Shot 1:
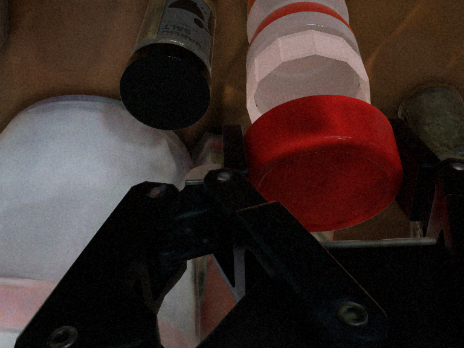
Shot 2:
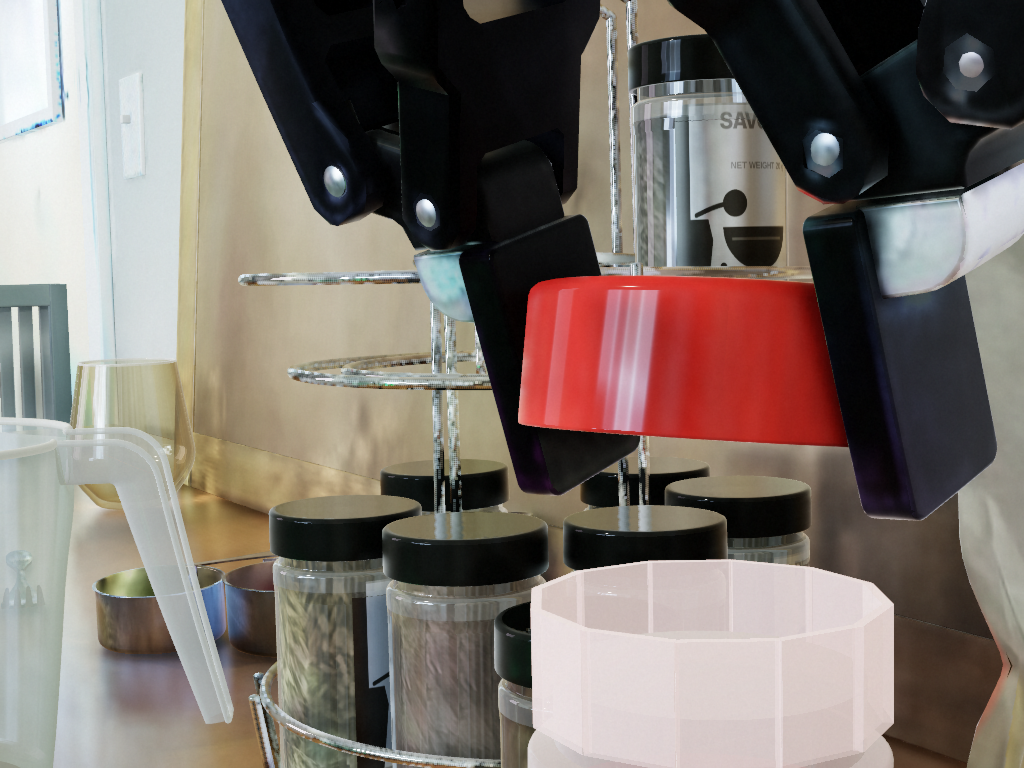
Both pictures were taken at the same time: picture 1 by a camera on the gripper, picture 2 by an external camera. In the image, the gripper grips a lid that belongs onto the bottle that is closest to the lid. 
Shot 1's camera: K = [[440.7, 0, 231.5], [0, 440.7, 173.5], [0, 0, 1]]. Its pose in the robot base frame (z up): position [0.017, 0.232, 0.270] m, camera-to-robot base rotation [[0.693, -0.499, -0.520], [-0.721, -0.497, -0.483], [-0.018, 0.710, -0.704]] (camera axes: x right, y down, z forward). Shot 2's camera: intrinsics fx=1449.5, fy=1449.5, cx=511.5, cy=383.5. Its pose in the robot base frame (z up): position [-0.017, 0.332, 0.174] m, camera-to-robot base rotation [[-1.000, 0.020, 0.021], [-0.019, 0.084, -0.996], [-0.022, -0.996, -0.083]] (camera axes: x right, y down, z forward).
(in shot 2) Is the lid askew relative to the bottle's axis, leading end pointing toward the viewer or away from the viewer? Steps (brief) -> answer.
Leading end at [719, 435]
10 mm back along its center line: [724, 361]
If it were straight, that would be at [718, 361]
The difference has a component of 0.5 px away from the viewer
At about 0.53 px/mm, that's 0.5 / 0.53 = 0.9 mm
Its back end leans asin(0.9 / 10) = 5° that way, so its leading end points toward the viewer
So: Toward
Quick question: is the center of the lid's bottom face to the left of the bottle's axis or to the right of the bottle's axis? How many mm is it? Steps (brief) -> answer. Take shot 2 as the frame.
Leading end at [719, 435], bottle at [706, 596]
Gap along the axis ≈ 21.2 mm
Pushed straight on, it lands at [721, 590]
Its miss has a component of 14.6 px to the right
Scale that way ≈ 7.48 px/mm
Offset = 14.6 / 7.48 = 2.0 mm
So: 2.0 mm right
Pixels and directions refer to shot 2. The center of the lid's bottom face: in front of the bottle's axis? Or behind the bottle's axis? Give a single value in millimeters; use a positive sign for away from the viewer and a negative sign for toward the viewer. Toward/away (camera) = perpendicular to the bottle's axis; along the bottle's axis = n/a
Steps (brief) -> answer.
Shot 2: leading end at [719, 435], bottle at [706, 596]
Shot 1: leading end at [315, 150], bottle at [308, 106]
Let g be the gap along the axis, d the offset away from shot 2's camera, and s the offset to the right in shot 2
s ≈ 1.9 mm
In shot 2 it looks 21.4 mm out along the axis: 0.97 g + 0.23 d = 21.4
In shot 1 it looks 16.0 mm out along the axis: 0.61 g + 0.72 d + 0.33 s = 16.0
Solving: g = 21.3 mm, d = 3.3 mm
So: 3.3
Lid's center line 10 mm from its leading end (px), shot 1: [318, 171]
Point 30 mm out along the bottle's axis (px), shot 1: [317, 159]
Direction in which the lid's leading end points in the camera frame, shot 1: [0.01, -0.79, 0.62]
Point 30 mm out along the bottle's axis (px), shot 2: [704, 372]
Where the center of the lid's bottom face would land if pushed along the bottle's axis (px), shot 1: [308, 114]
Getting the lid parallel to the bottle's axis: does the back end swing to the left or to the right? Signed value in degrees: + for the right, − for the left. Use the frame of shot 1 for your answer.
1
